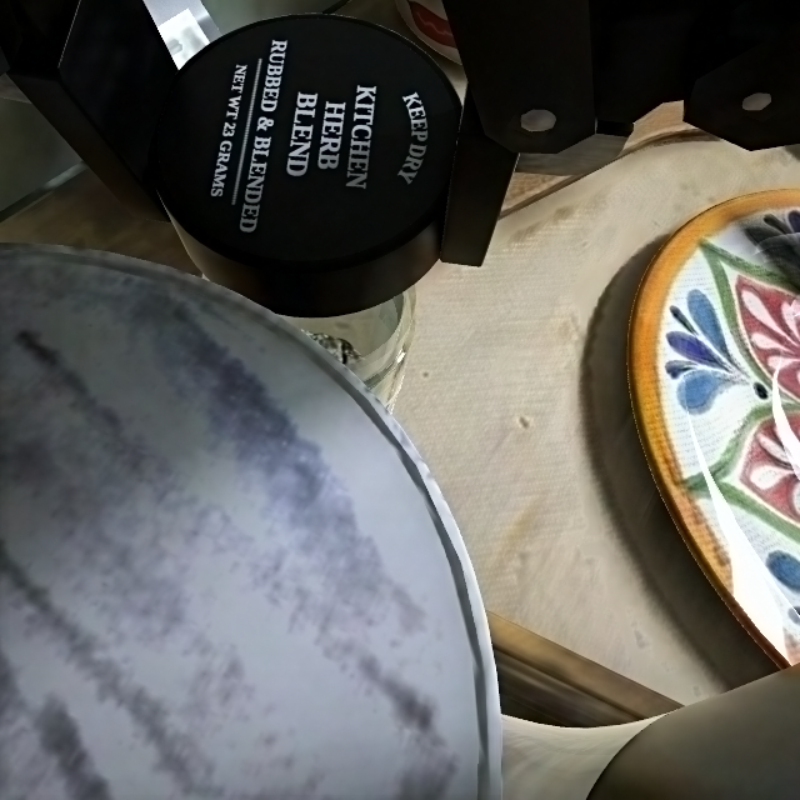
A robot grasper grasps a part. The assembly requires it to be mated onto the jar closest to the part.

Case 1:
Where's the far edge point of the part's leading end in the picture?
[321, 78]
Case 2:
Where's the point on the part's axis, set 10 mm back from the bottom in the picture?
[311, 149]
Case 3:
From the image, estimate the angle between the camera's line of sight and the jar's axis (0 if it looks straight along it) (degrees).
39 degrees
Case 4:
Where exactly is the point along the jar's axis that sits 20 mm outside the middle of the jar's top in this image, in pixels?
[315, 214]
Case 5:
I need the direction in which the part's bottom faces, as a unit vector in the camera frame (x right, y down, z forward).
[-0.01, 0.33, 0.94]
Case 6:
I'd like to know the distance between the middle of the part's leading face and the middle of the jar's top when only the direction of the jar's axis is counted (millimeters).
25.8 mm
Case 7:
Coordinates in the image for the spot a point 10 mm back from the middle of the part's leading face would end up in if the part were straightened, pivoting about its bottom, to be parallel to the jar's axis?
[321, 141]
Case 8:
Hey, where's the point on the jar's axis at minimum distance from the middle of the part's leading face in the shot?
[317, 189]
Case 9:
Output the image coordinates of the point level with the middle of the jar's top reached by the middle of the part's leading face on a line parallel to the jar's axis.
[312, 286]
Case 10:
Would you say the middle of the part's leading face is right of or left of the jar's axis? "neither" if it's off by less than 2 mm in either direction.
neither
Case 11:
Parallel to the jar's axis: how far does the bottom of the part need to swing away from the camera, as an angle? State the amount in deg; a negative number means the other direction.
-10
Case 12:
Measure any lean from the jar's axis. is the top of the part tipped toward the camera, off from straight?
yes
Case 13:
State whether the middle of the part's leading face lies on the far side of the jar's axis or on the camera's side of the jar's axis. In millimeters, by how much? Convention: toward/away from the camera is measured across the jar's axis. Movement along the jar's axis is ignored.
camera's side, 0.2 mm
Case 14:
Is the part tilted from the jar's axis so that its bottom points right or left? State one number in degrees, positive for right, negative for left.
8
